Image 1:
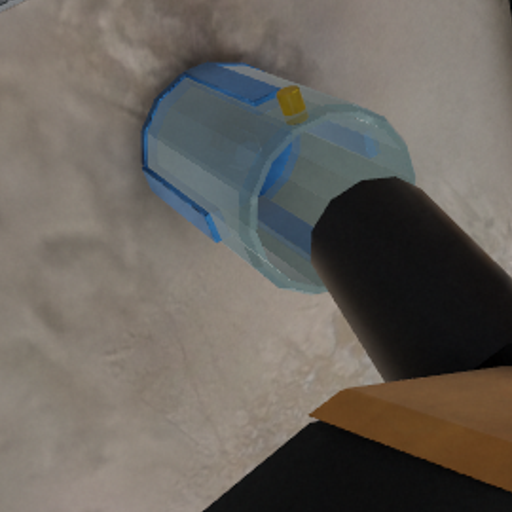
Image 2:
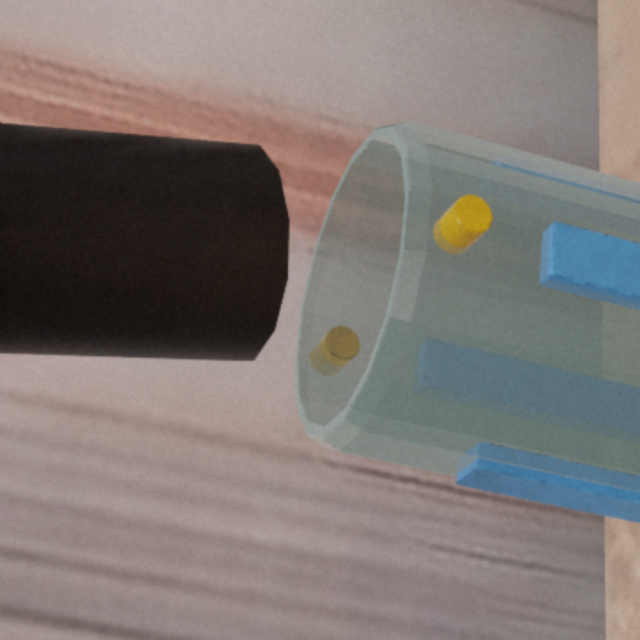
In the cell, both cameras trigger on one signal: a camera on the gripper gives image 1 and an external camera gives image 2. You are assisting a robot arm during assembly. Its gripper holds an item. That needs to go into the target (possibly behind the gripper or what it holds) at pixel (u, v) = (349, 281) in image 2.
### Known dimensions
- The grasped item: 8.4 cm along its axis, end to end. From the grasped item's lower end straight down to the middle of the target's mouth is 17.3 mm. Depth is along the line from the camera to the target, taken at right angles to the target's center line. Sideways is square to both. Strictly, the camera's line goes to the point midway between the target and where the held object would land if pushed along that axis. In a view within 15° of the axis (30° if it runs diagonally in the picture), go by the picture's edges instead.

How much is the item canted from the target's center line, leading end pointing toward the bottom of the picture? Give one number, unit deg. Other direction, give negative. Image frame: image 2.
-10
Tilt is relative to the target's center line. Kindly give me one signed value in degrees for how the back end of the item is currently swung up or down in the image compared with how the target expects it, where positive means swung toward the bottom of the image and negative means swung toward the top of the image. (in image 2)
+10°
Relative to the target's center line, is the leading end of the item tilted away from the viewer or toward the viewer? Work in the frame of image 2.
Away
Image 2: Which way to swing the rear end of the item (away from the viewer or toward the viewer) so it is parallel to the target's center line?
Away
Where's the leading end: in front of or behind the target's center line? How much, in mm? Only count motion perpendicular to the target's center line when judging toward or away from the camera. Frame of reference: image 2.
3.6 mm in front
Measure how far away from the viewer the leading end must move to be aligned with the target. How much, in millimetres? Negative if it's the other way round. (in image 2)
3.6
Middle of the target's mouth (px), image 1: (338, 203)
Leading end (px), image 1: (374, 236)
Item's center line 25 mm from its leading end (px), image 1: (415, 289)
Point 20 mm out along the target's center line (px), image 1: (380, 226)
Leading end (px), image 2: (247, 254)
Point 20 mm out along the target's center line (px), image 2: (224, 250)
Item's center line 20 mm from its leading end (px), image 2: (118, 246)
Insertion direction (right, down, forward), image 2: [0.90, 0.22, 0.37]
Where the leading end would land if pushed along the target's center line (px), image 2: (356, 280)
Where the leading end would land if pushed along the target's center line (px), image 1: (338, 216)
